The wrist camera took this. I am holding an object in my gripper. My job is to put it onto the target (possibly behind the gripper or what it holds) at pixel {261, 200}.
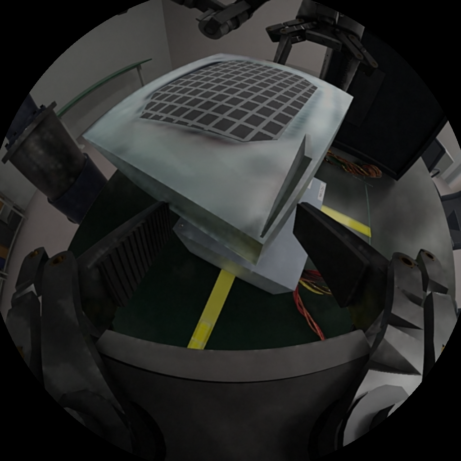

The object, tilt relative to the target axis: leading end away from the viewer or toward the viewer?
away

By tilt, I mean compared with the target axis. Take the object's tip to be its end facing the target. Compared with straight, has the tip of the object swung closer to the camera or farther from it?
farther
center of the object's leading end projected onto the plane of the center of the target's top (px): (234, 183)
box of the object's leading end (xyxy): [137, 108, 321, 269]
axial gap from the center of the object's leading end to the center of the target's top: 35.8 mm
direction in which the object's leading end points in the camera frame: [0.01, 0.29, 0.96]

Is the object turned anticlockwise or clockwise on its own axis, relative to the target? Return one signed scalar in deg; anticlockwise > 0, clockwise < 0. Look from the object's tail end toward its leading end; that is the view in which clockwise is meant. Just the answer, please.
-6

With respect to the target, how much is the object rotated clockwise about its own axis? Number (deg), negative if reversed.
6
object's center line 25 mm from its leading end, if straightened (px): (235, 143)
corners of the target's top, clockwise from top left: (235, 145), (326, 183), (295, 291), (171, 228)
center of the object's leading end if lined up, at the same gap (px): (267, 180)
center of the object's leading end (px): (235, 162)

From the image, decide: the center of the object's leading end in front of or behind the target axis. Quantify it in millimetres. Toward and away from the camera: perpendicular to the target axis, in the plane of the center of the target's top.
19.1 mm behind
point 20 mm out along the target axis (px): (264, 190)
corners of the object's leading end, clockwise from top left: (137, 186), (221, 108), (321, 153), (258, 269)

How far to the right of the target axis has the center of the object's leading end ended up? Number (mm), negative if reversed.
-33.5

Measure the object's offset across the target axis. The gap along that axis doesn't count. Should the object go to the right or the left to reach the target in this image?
The right
